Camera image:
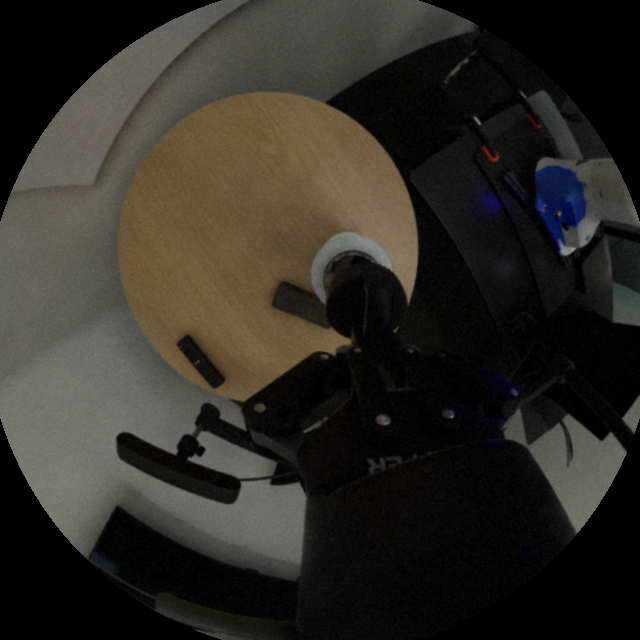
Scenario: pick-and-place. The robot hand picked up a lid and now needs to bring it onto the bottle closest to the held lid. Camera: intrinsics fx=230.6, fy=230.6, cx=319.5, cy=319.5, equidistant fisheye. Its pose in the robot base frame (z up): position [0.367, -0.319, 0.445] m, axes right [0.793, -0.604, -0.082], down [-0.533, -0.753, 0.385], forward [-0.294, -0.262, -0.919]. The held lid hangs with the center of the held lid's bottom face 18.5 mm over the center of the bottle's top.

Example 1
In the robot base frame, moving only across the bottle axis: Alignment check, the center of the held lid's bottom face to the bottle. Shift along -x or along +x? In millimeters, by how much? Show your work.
Move right ≈ -5.7 mm, along [0.95, -0.31, 0.00]
Move farther from the camera ≈ -9.3 mm, along [-0.31, -0.95, 0.00]
x: -5.7 × 0.95 + -9.3 × -0.31 = -2.5 mm
Answer: -x, 2.5 mm
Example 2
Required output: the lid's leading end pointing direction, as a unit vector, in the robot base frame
[0.15, 0.26, -0.95]
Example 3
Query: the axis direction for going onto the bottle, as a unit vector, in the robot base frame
[0.00, 0.00, -1.00]
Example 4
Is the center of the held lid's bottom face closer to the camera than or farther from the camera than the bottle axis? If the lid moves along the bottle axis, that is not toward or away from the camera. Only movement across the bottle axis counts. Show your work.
Leading end at [364, 296], bottle at [354, 283]
Gap along the axis ≈ 18.5 mm
Pushed straight on, it lands at [362, 291]
Its miss has a component of 9.4 px farther from the camera
Scale that way ≈ 1.01 px/mm
Offset = 9.4 / 1.01 = 9.3 mm
Answer: farther
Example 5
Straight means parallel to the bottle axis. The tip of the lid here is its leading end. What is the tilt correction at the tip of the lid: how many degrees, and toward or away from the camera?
17° away from the camera
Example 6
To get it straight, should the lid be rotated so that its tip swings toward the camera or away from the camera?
Away from the camera
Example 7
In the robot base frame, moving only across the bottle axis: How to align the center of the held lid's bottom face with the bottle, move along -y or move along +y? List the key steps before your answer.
Move right ≈ -5.7 mm, along [0.95, -0.31, 0.00]
Move farther from the camera ≈ -9.3 mm, along [-0.31, -0.95, 0.00]
y: -5.7 × -0.31 + -9.3 × -0.95 = 10.6 mm
Answer: +y
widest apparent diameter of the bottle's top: 60 px
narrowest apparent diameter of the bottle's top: 58 px
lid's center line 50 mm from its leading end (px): [372, 336]
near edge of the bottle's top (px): [344, 254]
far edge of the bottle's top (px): [362, 311]
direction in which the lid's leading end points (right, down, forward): [0.04, -0.64, 0.76]
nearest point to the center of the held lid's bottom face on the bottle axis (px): [355, 288]
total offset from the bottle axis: 10.9 mm
